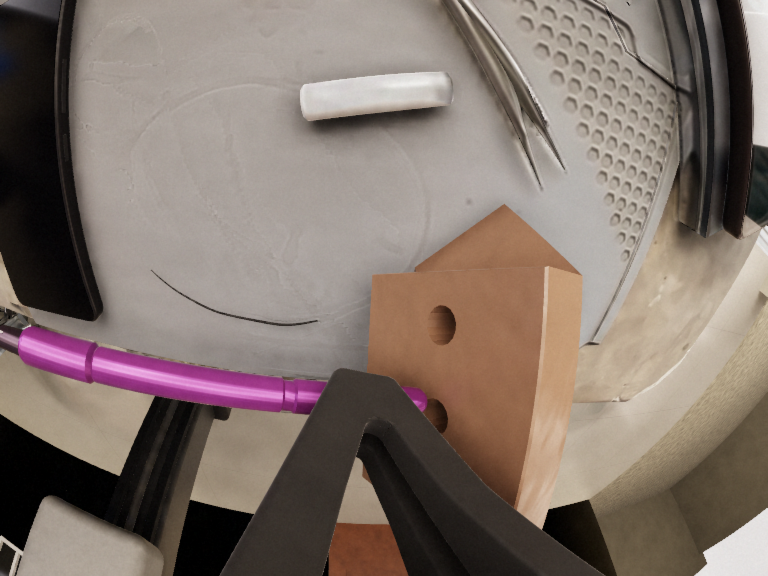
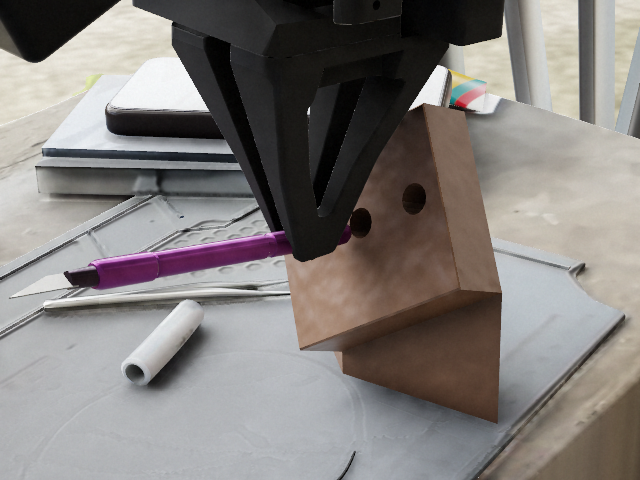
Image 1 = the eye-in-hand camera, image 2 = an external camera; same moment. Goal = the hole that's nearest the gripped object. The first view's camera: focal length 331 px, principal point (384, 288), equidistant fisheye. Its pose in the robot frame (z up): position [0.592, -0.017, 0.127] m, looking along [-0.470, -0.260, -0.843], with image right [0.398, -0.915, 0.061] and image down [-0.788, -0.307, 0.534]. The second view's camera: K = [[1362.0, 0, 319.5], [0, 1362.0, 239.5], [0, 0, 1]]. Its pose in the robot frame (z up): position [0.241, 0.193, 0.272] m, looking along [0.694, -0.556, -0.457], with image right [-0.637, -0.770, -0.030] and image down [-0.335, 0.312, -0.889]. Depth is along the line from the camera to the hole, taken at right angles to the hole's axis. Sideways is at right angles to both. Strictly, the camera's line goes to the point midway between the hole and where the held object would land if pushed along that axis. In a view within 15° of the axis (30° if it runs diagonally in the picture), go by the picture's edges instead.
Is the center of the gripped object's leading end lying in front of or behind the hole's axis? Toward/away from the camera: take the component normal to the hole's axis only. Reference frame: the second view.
Behind
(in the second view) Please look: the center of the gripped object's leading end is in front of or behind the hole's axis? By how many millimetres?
Behind, 3 mm
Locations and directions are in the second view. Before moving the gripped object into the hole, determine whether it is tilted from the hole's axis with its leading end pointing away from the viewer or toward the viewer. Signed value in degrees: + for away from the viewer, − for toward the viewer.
-2
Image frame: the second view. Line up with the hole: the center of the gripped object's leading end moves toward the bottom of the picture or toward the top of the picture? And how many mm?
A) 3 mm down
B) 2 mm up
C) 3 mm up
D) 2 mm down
C
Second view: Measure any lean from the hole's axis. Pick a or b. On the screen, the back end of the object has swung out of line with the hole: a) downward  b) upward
a
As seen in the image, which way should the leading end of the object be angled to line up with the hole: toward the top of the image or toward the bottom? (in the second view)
bottom
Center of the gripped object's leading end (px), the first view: (421, 401)
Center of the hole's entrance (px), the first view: (433, 417)
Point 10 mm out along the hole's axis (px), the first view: (402, 424)
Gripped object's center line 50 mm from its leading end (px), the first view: (206, 385)
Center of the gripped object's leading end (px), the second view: (346, 231)
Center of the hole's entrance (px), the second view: (360, 223)
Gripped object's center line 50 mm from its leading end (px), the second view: (221, 253)
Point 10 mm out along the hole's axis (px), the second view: (338, 220)
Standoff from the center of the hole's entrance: 3 mm
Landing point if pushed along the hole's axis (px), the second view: (352, 232)
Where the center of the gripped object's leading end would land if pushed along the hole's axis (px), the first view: (430, 400)
